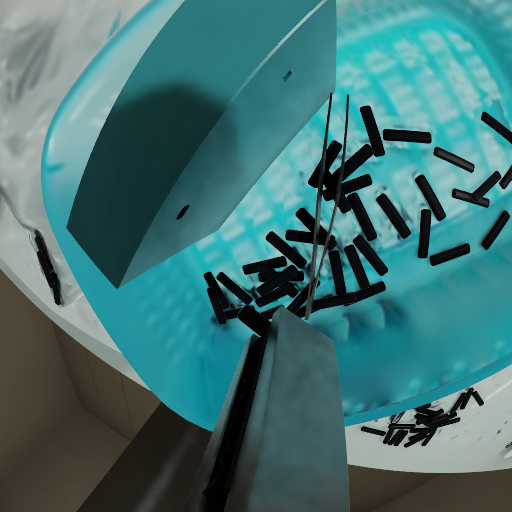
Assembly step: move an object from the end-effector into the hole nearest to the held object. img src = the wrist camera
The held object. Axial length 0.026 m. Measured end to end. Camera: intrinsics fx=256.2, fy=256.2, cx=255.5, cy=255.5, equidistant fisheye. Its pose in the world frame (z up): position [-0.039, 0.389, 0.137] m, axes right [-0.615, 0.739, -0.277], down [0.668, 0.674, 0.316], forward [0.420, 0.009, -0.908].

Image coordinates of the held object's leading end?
x=241, y=309
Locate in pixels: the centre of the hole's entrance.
x=182, y=212
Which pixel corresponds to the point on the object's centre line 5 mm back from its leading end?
x=254, y=320
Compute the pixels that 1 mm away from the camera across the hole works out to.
1.0
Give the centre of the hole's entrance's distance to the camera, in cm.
8.1 cm
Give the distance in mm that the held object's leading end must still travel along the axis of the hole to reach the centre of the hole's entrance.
33 mm
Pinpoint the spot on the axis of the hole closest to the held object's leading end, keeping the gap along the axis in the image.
x=261, y=284
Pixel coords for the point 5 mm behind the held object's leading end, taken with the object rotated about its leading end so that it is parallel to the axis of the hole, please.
x=254, y=321
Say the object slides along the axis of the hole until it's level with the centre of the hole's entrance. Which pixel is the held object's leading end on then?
x=158, y=232
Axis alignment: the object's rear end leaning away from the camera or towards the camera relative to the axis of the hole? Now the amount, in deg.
Towards, 3.0 degrees
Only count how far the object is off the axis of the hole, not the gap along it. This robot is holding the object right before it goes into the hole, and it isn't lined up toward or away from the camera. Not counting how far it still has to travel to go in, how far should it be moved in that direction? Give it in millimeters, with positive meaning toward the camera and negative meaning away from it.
-4 mm
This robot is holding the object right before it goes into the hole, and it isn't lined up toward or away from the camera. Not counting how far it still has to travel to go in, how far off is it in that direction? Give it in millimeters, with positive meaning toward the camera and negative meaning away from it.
+4 mm
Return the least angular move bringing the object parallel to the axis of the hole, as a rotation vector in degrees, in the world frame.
[-1, 0, -4]
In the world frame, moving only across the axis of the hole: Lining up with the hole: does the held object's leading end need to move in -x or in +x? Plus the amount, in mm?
-x, 6 mm
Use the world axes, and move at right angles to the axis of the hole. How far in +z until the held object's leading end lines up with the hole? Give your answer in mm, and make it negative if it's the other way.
-9
